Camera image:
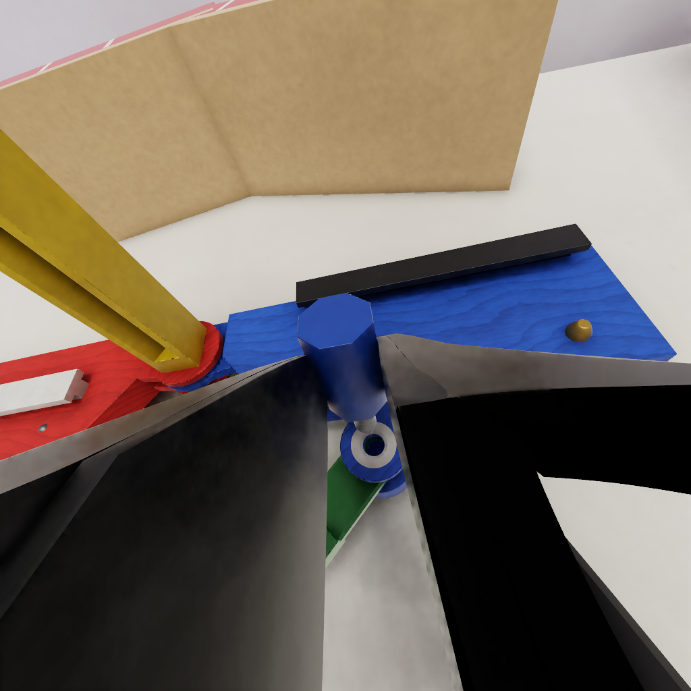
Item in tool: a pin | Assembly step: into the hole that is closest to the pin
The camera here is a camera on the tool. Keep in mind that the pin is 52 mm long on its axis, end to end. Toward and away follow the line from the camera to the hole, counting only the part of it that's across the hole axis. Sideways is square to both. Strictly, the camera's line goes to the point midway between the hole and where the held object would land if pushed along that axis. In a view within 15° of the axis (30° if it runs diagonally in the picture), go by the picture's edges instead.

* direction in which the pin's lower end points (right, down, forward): [0.19, 0.66, 0.72]
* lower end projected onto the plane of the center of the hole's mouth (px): [371, 437]
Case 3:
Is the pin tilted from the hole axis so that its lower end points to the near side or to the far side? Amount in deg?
9.1° to the near side
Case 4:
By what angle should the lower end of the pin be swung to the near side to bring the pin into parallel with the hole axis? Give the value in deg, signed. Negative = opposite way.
-9.1
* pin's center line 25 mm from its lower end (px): [356, 390]
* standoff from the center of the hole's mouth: 6.8 mm
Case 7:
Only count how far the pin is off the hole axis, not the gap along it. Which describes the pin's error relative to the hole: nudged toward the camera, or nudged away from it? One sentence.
It's nudged away from the camera.
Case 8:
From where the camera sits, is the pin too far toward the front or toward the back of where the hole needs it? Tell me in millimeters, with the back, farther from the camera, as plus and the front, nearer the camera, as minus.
+2.3 mm
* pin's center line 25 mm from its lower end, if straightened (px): [355, 405]
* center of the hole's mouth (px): [373, 444]
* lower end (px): [368, 432]
